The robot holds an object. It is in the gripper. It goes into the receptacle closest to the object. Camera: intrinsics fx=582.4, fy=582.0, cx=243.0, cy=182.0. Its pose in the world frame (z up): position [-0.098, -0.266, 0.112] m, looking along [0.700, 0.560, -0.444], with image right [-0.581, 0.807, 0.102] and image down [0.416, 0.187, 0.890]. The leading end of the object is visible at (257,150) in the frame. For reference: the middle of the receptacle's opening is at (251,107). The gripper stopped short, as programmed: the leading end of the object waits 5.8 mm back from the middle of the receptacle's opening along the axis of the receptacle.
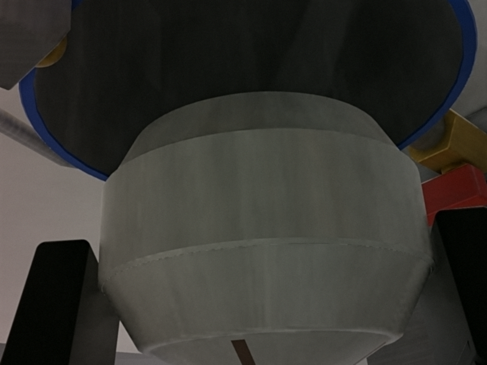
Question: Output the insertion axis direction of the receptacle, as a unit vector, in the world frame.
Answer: [0.00, 0.00, -1.00]
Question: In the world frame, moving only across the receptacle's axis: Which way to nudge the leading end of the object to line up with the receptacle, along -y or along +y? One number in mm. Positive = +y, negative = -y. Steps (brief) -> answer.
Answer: Move right ≈ 0.0 mm, along [-0.65, 0.76, 0.00]
Move farther from the camera ≈ -2.7 mm, along [0.76, 0.65, 0.00]
y: 0.0 × 0.76 + -2.7 × 0.65 = -1.8 mm
Answer: -1.8
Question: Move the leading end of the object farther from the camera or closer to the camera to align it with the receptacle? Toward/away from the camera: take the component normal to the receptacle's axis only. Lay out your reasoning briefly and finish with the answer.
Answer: Leading end at (257,150), receptacle at (251,107)
Gap along the axis ≈ 5.8 mm
Pushed straight in, it lands at (252,117)
Its miss has a component of 9.8 px farther from the camera
Scale that way ≈ 3.58 px/mm
Offset = 9.8 / 3.58 = 2.7 mm
Answer: closer
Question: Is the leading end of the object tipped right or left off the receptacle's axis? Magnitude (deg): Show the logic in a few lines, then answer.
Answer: Leading end at (257,150)
20 mm back along its center line: (265,281)
If it were straight, that would be at (273,277)
The difference has a component of 8.6 px left
At about 7.31 px/mm, that's 8.6 / 7.31 = 1.2 mm
Its back end leans asin(1.2 / 20) = 3° that way, so its leading end points right
Answer: right, 3°
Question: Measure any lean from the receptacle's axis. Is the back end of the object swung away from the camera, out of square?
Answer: Yes
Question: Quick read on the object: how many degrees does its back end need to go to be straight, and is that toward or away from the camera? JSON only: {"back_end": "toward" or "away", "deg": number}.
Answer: {"back_end": "toward", "deg": 4}
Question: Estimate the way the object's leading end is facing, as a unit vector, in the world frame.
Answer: [-0.09, 0.00, -1.00]
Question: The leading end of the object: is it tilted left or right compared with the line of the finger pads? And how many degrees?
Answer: 0°
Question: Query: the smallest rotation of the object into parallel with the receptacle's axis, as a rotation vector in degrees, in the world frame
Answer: [0, -5, 0]
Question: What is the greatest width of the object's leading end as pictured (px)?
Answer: 252 px
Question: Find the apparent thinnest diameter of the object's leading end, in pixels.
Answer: 109 px
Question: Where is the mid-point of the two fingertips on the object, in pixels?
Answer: (265,280)
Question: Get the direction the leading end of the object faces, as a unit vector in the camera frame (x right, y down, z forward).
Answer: [-0.05, -0.93, 0.37]
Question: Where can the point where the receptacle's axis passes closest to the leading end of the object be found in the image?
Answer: (255,141)
